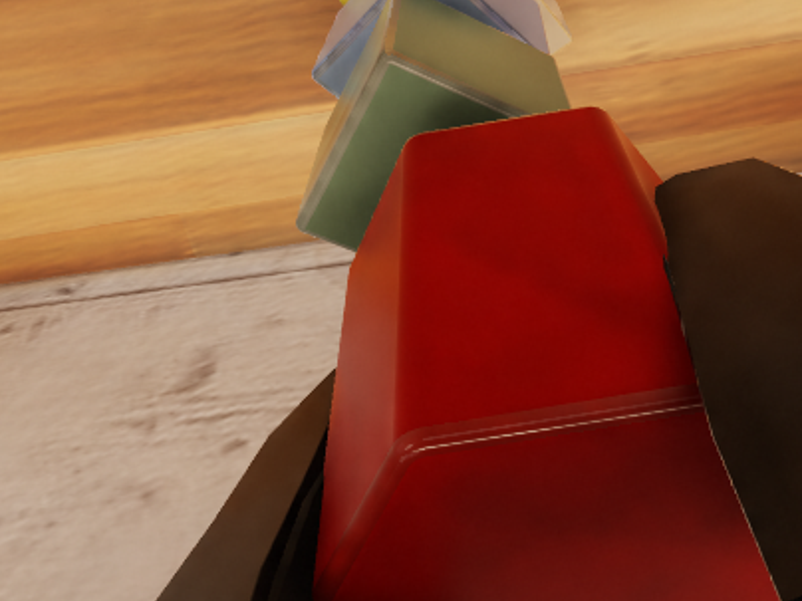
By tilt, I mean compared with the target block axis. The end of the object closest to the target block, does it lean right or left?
It leans left.

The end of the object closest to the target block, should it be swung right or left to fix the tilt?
It should be swung right.

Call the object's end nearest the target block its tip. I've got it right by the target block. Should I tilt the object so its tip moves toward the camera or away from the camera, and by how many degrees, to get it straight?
Tip away from the camera, 2.8°

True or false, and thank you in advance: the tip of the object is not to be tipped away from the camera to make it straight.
False

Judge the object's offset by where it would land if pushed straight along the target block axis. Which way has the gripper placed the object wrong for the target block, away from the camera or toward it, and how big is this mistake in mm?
Away from the camera, 5.0 mm.

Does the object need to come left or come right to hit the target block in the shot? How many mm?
Left, 10.0 mm

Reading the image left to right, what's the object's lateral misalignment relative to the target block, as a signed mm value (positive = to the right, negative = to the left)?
+10.0 mm

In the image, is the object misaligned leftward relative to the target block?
No
